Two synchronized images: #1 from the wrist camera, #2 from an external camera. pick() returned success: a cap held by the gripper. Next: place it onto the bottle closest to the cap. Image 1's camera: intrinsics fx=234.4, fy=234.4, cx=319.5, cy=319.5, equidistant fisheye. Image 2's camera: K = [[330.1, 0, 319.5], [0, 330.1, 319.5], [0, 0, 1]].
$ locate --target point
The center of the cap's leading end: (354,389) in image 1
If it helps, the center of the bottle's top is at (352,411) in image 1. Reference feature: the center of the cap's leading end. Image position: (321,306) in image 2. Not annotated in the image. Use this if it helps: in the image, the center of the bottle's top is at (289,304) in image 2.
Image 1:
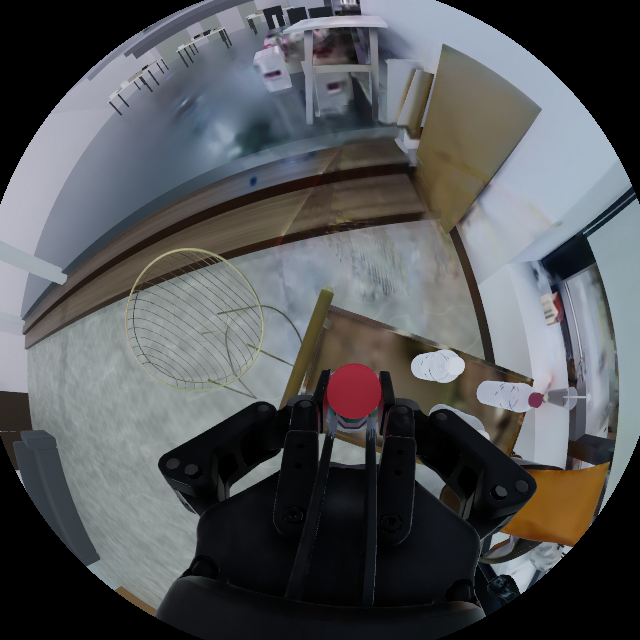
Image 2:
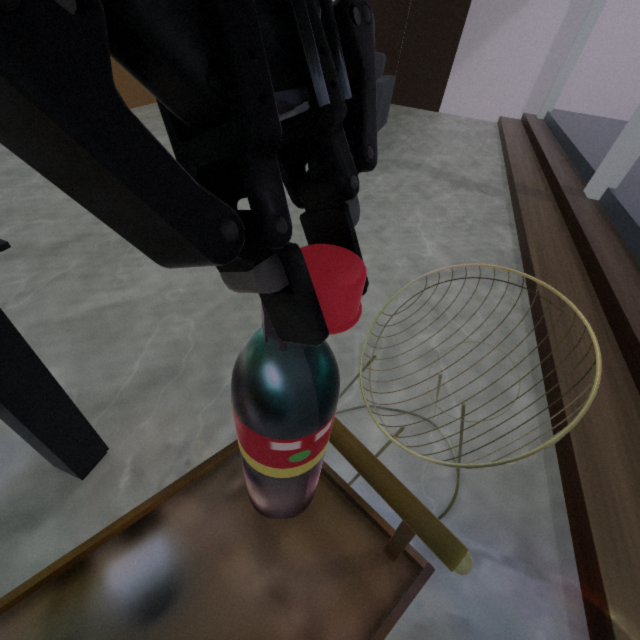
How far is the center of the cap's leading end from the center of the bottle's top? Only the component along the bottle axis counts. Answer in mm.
7.6 mm
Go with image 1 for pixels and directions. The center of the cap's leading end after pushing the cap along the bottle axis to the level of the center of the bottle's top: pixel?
(354,388)
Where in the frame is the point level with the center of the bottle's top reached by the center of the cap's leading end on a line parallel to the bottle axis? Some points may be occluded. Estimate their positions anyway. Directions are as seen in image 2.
(320,319)
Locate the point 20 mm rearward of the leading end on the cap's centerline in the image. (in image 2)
(327,266)
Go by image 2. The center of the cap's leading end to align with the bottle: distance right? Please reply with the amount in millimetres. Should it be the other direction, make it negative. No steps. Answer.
-13.7
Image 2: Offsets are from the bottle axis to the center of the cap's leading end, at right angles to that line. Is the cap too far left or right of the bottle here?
right
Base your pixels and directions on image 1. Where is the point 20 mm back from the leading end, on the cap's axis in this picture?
(354,392)
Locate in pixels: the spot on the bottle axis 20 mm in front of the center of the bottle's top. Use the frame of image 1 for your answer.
(351,418)
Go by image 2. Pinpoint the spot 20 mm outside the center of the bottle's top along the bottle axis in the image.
(291,266)
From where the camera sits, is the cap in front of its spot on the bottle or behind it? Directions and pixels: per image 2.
in front
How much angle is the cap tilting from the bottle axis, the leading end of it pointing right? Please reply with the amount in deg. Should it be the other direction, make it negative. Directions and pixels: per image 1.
-1
